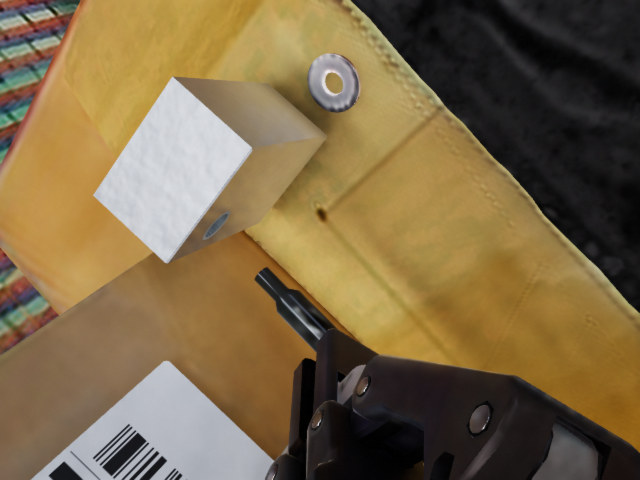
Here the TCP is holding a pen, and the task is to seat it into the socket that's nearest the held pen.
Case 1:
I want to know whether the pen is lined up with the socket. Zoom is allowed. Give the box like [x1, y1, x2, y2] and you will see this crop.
[170, 130, 400, 360]
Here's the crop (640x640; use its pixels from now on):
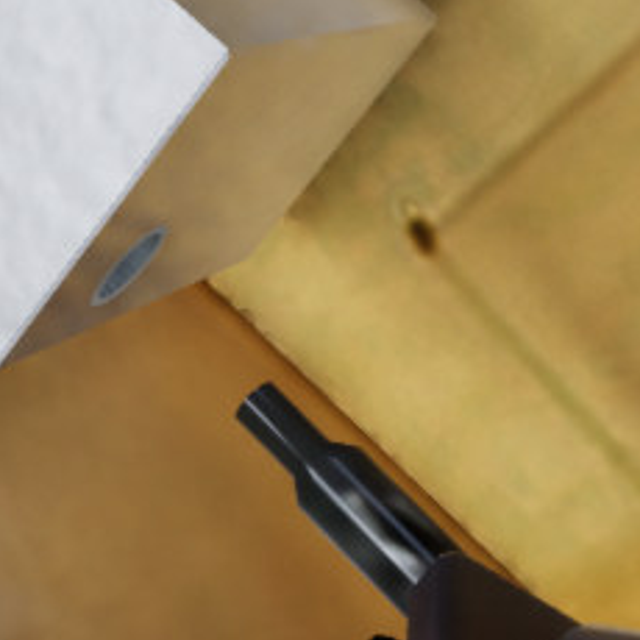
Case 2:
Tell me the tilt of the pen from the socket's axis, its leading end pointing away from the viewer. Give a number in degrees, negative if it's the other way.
+9
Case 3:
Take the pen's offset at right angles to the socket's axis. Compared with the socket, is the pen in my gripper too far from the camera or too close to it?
It's too close to the camera.
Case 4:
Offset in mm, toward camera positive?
7 mm
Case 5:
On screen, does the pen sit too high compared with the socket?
No
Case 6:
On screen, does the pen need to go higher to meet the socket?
Yes
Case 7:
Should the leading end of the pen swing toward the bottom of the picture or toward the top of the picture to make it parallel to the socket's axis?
down
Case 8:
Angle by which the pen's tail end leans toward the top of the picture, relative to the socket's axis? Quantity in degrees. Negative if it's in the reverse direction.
-3
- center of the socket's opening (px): (130, 265)
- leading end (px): (253, 400)
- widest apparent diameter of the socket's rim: 88 px
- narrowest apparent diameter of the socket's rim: 19 px
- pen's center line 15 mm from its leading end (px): (341, 489)
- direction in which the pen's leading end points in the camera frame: [-0.69, -0.67, 0.26]
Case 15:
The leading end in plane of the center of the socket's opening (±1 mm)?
no
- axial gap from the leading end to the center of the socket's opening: 23 mm
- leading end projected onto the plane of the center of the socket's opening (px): (109, 267)
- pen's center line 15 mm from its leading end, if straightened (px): (348, 487)
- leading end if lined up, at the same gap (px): (270, 394)
